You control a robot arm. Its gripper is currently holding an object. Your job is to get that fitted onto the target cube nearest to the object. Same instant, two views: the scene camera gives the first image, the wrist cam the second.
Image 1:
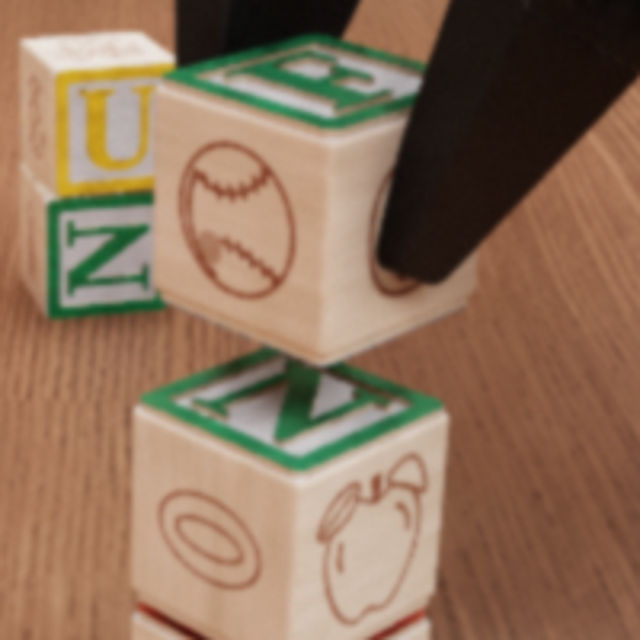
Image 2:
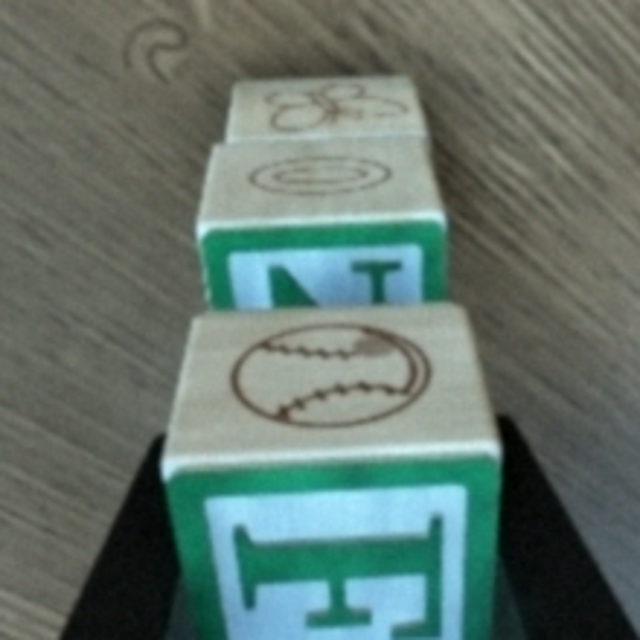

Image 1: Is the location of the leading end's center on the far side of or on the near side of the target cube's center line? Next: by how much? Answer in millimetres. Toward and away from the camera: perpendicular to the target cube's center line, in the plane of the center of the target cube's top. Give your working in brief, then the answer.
Image 1: leading end at (313, 301), target cube at (291, 400)
Image 2: leading end at (338, 415), target cube at (331, 333)
Let g be the gap along the axis, d the offset away from image 1's camera, and s the offset to the right in image 1
s ≈ 2.2 mm
In image 1 it looks 12.8 mm out along the axis: 0.91 g + 0.41 d = 12.8
In image 2 it looks 0.3 mm across the axis (right is positive): 0.67 d - 0.74 s = 0.3
Solving: g = 12.8 mm, d = 2.9 mm
Answer: Far side, 2.9 mm

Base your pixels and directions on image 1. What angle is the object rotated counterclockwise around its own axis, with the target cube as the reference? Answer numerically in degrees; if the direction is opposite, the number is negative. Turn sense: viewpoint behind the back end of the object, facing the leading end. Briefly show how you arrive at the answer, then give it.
Across its leading end, its midline runs from (232, 269) to (401, 335)
Matched to the target cube, that would run from (232, 269) to (402, 335)
So it's rolled about 1° clockwise
Answer: -1
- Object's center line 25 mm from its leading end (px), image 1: (321, 113)
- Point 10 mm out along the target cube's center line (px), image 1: (294, 329)
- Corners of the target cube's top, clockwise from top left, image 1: (133, 397), (284, 339), (449, 403), (299, 472)
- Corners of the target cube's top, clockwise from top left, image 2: (197, 231), (445, 220), (444, 420), (230, 433)
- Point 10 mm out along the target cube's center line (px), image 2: (333, 376)
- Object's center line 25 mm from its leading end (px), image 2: (342, 555)
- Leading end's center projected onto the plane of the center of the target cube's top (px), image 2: (335, 358)
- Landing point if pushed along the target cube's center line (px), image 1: (309, 392)

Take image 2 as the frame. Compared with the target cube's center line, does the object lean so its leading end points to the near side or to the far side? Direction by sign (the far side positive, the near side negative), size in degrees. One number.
1

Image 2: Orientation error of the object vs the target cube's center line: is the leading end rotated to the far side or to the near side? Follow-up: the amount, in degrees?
Far side, 1°

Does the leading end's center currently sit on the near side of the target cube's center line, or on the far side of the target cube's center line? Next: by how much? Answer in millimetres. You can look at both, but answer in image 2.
Far side, 3.7 mm
